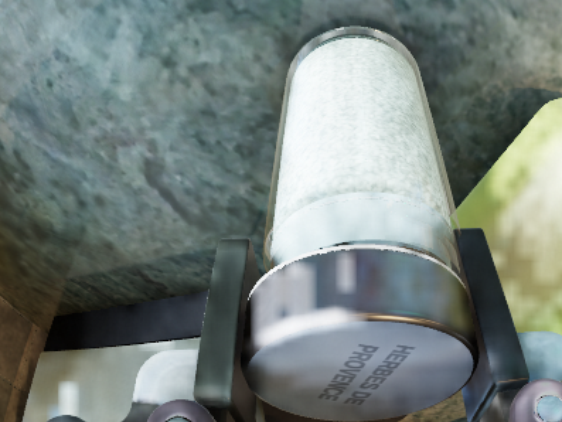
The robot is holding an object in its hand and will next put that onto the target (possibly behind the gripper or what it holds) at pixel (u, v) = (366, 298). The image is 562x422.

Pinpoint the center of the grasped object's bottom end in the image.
[357, 317]
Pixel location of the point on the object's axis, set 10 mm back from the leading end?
[359, 360]
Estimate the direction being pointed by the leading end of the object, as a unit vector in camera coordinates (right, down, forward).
[-0.05, -0.63, 0.77]
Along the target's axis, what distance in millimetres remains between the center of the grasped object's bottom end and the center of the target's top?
4 mm
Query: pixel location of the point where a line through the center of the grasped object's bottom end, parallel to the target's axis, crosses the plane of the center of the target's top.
[356, 299]
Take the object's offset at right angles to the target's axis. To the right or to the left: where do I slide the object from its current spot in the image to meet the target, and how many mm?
To the right, 2 mm
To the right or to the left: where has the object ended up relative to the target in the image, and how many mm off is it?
To the left, 2 mm
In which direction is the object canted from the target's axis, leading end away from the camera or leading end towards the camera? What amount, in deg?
4° away
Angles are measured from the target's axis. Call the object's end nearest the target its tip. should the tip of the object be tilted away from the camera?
no
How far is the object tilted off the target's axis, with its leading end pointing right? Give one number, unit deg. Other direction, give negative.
0
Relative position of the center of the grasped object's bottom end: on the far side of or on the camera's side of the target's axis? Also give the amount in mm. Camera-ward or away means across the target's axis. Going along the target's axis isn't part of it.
0 mm
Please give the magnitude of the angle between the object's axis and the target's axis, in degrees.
4
